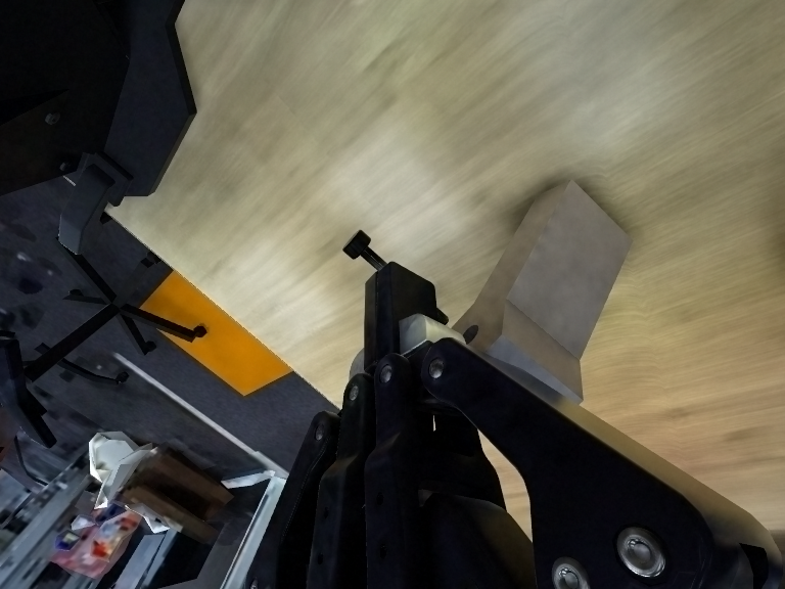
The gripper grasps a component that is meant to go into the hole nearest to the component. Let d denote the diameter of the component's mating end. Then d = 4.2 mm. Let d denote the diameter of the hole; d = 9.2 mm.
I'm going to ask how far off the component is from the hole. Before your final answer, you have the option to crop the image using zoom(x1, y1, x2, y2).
zoom(410, 290, 520, 400)
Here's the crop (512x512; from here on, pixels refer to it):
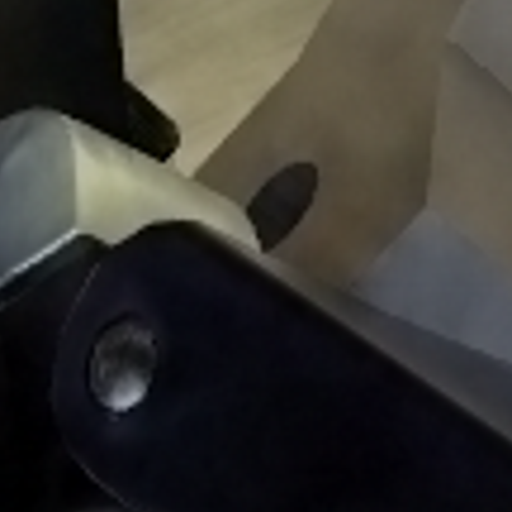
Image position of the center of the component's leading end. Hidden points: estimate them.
[166, 149]
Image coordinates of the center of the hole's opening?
[276, 208]
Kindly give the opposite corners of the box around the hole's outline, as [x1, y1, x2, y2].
[235, 161, 318, 257]
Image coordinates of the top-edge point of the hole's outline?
[312, 162]
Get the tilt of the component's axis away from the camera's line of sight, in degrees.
66°
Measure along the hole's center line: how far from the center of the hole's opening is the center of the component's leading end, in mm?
8.4 mm
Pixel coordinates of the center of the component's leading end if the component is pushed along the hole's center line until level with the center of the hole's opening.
[241, 209]
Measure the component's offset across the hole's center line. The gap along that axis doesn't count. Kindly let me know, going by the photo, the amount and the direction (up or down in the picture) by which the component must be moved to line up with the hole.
Up, 1.8 mm
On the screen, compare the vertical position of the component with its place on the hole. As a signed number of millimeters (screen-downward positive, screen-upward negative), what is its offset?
+1.8 mm
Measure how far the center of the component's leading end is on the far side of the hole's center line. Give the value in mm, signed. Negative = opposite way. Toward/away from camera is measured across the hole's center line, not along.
+4.9
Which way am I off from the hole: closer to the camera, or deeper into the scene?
Deeper into the scene.
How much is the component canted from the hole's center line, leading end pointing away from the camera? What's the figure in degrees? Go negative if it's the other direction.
+2
